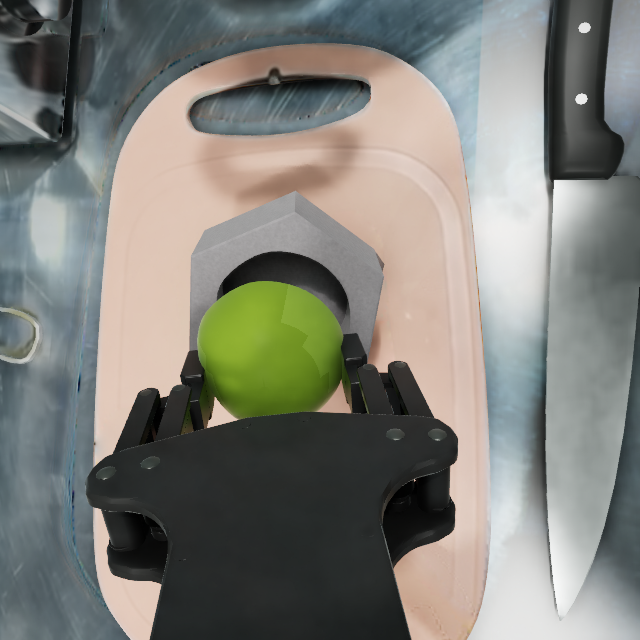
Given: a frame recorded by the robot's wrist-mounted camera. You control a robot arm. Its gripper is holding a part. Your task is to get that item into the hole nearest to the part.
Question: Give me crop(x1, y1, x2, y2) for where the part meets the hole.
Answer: crop(170, 200, 440, 470)
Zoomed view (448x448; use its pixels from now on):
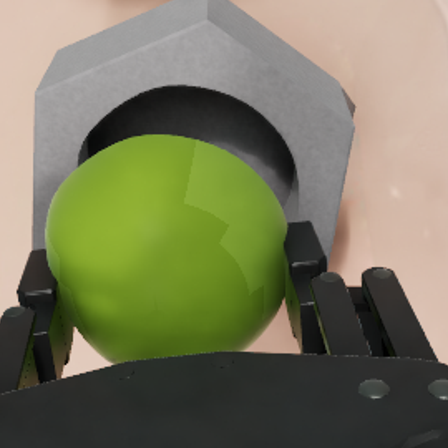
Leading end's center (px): [169, 250]
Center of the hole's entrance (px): [188, 193]
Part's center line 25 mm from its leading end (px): [163, 311]
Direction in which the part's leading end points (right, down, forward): [-0.03, -0.43, 0.90]
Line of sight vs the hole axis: 26.6 deg
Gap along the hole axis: 24.3 mm
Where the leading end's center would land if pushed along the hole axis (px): [174, 200]
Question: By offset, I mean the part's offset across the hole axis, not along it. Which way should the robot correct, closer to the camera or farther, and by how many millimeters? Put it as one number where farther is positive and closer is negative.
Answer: -2.1 mm
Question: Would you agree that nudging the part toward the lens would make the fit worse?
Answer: No
